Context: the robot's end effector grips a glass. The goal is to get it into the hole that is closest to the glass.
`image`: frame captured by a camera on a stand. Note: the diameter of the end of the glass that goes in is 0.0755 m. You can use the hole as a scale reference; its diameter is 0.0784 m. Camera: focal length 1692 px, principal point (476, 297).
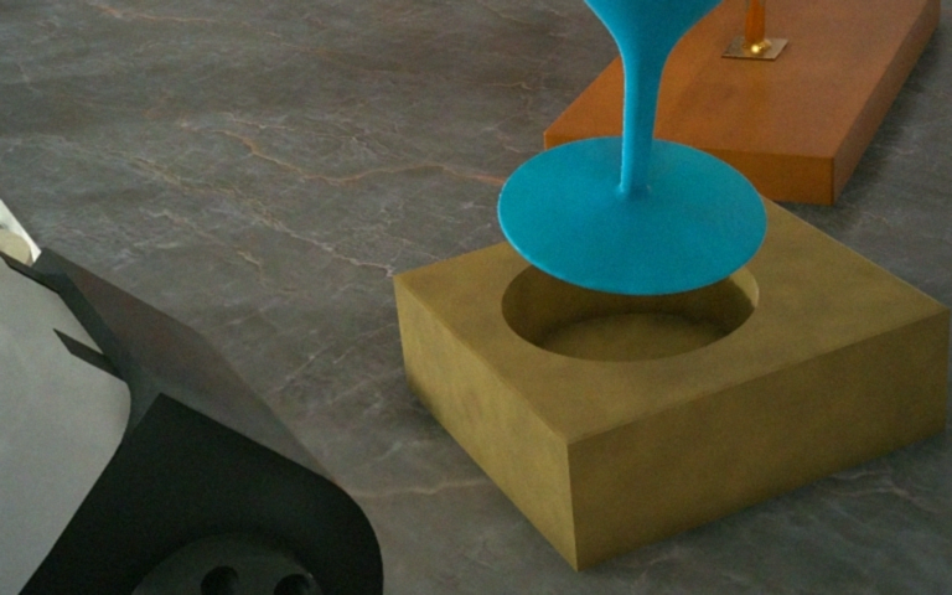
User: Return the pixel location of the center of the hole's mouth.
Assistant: (628, 295)
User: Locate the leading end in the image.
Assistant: (631, 213)
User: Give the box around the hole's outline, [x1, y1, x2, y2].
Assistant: [501, 238, 758, 361]
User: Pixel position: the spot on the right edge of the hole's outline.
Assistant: (758, 288)
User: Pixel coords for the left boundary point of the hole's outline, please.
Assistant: (501, 303)
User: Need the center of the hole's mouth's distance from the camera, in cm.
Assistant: 52.0 cm
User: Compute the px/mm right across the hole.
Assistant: 3.3
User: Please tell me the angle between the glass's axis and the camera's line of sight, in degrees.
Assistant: 55 degrees
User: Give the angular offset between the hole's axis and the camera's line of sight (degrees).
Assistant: 61 degrees
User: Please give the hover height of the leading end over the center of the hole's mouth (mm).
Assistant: 40 mm
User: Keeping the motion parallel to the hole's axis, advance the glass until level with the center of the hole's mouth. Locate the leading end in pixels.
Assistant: (638, 335)
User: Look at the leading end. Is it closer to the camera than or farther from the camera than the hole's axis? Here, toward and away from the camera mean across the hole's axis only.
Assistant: Closer
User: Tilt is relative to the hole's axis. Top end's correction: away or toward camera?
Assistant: away
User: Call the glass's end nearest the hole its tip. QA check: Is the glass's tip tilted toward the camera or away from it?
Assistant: The tip is tilted 10° away from the camera.
